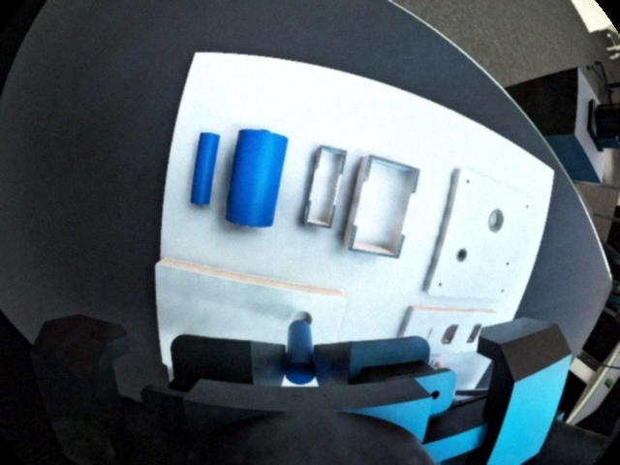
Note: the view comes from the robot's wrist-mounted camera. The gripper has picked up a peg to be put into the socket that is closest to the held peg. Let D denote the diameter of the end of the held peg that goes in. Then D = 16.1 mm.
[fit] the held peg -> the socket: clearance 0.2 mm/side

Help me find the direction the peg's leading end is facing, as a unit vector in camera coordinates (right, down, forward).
[-0.04, -0.13, 0.99]
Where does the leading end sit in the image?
(299, 329)
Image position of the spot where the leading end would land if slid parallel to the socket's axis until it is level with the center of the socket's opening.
(298, 315)
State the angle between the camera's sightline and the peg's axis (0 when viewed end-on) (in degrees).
30°
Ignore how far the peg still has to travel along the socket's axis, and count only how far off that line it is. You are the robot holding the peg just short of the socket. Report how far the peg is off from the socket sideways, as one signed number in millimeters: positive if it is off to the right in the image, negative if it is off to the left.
-2 mm
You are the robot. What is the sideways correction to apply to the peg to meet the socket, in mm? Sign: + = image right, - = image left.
+2 mm
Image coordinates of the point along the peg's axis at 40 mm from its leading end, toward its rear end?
(299, 364)
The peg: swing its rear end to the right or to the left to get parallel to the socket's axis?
right
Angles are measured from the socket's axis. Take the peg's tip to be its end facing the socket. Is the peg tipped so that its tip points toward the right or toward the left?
Its tip points toward the right.
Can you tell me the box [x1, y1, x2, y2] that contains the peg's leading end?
[288, 319, 311, 339]
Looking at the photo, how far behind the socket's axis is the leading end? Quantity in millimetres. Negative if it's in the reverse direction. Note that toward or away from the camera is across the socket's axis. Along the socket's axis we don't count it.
-4
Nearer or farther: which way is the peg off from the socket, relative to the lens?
Nearer
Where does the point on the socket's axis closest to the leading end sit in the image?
(302, 334)
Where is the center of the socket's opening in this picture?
(300, 320)
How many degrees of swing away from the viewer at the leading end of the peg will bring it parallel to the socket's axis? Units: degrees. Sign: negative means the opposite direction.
-5
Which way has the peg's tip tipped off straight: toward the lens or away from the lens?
Away from the lens, by 5°.
